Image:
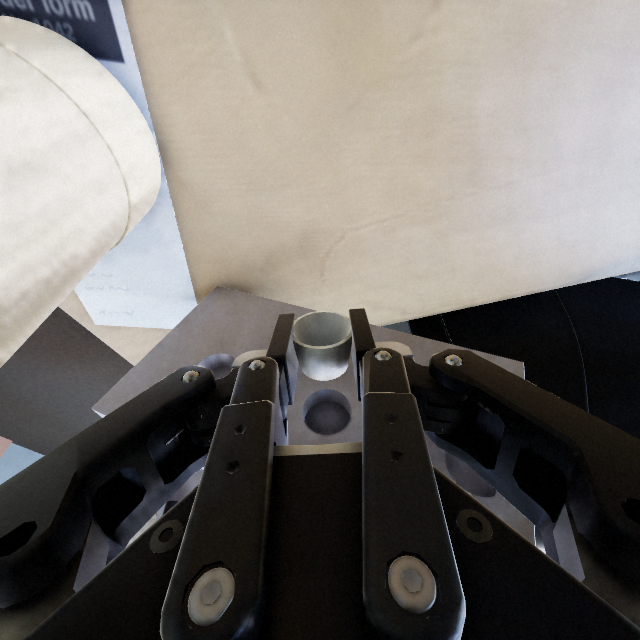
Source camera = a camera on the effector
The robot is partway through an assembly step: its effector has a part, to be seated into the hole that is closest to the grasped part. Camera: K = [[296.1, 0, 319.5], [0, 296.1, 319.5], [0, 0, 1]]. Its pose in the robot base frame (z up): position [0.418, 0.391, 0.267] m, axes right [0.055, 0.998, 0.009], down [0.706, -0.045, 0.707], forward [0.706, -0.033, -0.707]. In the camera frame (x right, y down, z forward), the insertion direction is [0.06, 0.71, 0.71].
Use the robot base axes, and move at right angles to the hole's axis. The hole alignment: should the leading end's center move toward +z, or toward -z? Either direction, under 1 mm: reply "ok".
+z
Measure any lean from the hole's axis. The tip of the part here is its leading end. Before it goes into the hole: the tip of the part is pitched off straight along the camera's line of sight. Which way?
Toward the lens
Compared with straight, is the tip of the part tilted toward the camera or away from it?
The tip is tilted 11° toward the camera.
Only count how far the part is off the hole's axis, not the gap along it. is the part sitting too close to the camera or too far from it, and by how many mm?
too far from the camera, 5.6 mm
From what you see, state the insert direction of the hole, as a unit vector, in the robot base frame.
[1.00, 0.00, 0.00]
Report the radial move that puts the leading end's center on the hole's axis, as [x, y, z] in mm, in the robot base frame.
[0.0, -0.3, 5.7]
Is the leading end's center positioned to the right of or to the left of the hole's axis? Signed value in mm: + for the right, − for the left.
0.6
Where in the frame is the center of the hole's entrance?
(326, 410)
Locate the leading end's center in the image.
(324, 364)
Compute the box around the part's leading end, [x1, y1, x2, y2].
[300, 348, 348, 382]
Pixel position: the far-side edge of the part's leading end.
(323, 348)
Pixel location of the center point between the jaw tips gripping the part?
(323, 331)
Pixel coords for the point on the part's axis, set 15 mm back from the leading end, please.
(322, 337)
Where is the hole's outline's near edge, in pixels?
(328, 435)
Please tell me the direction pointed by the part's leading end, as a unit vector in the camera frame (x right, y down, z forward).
[0.06, 0.82, 0.56]
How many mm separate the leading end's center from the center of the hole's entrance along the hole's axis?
32.0 mm
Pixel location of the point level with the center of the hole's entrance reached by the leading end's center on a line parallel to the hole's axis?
(327, 400)
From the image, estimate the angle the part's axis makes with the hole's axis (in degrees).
11
